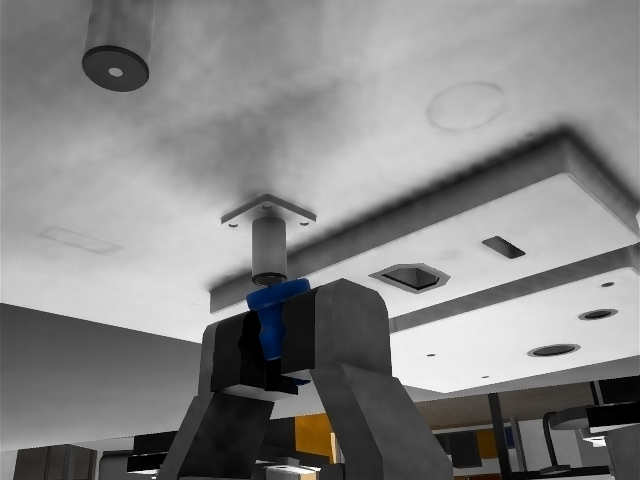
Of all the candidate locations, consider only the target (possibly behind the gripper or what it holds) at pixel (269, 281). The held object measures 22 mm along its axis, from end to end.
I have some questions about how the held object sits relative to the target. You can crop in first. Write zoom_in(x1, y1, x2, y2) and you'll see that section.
zoom_in(170, 200, 370, 400)
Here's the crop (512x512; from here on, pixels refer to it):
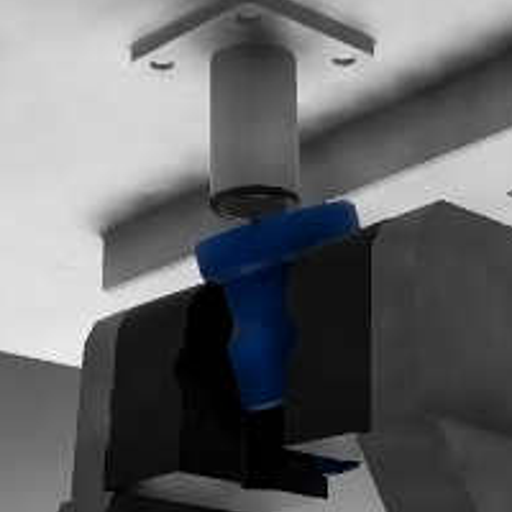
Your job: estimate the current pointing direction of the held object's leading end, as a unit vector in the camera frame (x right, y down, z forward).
[-0.28, -0.95, 0.13]
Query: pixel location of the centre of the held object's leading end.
(273, 222)
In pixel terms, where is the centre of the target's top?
(255, 208)
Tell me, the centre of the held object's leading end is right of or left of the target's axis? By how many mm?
right, 1.6 mm
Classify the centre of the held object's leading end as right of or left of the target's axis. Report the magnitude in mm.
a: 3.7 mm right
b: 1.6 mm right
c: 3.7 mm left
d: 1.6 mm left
b
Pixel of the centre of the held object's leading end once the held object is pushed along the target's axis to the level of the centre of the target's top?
(272, 180)
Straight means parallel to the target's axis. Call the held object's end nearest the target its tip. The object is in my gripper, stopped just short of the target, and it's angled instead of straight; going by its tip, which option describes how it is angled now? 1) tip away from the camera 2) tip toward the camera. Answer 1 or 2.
2
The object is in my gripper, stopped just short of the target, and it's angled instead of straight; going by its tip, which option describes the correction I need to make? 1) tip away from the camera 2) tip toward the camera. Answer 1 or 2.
1
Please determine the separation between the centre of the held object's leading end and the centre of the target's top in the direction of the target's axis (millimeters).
4.0 mm
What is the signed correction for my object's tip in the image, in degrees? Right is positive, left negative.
15°
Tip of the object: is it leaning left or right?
Left.
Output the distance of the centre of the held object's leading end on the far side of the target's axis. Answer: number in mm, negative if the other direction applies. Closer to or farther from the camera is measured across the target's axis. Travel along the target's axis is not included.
-6.7
